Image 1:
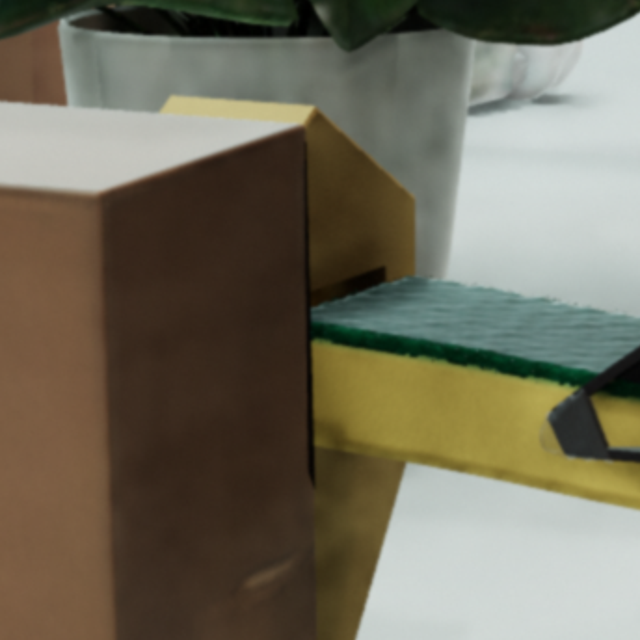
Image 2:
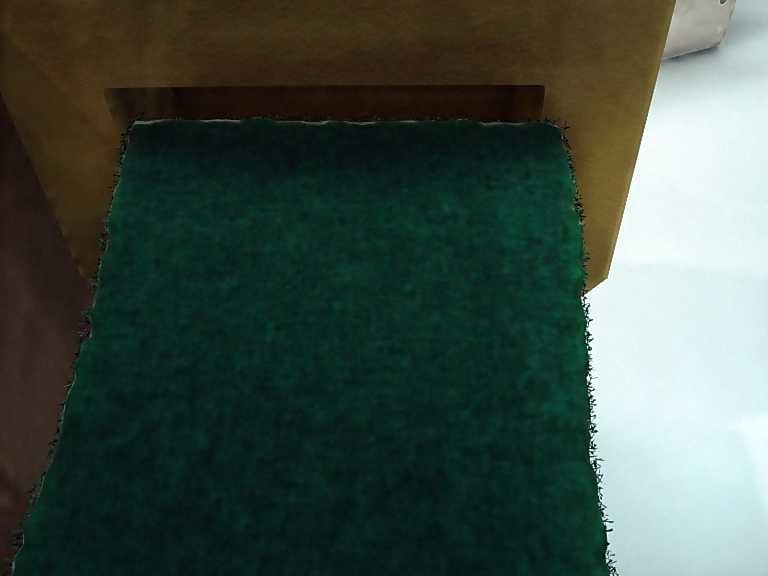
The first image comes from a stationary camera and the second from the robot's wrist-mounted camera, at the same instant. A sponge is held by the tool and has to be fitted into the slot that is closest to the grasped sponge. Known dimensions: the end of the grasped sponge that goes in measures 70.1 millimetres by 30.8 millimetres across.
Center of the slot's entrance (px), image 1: (319, 352)
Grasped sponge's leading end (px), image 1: (340, 350)
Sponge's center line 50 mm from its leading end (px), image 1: (522, 385)
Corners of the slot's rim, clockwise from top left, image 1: (247, 313), (385, 264), (386, 388), (248, 444)
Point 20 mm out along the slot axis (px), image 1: (391, 359)
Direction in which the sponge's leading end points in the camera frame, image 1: [-0.88, -0.14, 0.45]
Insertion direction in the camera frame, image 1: [-0.88, -0.07, 0.47]
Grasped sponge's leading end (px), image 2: (350, 176)
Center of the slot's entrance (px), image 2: (328, 161)
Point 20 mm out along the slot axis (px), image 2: (319, 244)
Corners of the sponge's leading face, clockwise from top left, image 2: (128, 107), (566, 109), (541, 236), (169, 232)
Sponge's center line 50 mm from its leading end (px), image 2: (330, 443)
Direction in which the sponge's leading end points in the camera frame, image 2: [0.03, -0.80, 0.60]
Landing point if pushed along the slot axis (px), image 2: (351, 162)
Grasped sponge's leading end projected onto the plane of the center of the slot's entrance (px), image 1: (326, 349)
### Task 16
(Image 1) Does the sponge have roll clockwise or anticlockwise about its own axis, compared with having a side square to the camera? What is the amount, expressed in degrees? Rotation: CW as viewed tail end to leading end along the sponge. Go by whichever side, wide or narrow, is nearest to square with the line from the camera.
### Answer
Anticlockwise, 14.6°
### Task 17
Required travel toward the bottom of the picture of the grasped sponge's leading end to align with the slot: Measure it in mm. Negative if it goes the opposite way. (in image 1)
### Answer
0.9
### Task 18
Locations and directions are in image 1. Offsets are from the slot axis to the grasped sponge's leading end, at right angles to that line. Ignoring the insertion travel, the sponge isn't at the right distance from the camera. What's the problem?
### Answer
It's too far from the camera.
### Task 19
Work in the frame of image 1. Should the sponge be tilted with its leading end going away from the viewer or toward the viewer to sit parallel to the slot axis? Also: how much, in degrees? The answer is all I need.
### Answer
Away, 0.9°
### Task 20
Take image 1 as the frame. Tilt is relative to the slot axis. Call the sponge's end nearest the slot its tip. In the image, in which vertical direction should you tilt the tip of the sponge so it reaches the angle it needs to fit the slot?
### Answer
Down
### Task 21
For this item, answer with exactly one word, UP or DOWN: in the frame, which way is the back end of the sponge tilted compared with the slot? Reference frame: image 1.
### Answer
DOWN
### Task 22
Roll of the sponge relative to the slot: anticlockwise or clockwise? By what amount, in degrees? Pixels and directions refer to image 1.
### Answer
Clockwise, 0.8°
